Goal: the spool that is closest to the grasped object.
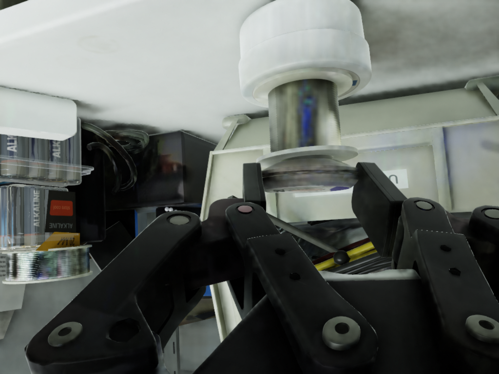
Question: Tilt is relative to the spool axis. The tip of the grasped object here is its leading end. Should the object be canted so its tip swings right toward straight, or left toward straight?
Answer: Left
